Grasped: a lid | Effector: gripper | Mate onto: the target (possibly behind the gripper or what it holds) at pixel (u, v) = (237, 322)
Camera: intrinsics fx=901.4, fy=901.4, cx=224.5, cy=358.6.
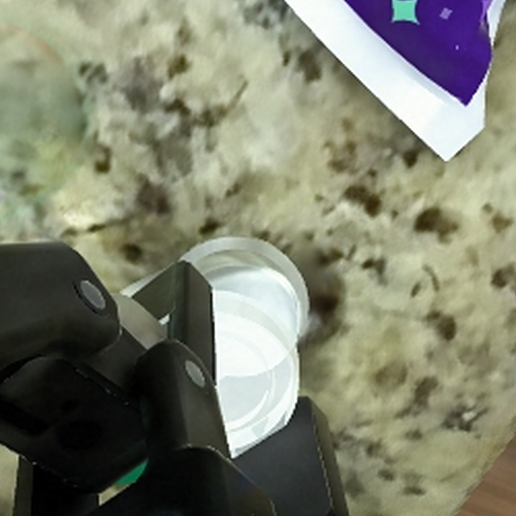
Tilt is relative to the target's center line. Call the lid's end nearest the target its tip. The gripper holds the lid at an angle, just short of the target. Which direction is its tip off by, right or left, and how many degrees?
Right, 4 degrees

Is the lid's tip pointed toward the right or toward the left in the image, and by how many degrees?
Toward the right, 4°

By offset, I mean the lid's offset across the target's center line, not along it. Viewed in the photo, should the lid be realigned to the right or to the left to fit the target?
Right

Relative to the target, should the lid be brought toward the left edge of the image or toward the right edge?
It should be brought toward the right edge.

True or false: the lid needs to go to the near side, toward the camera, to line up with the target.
False
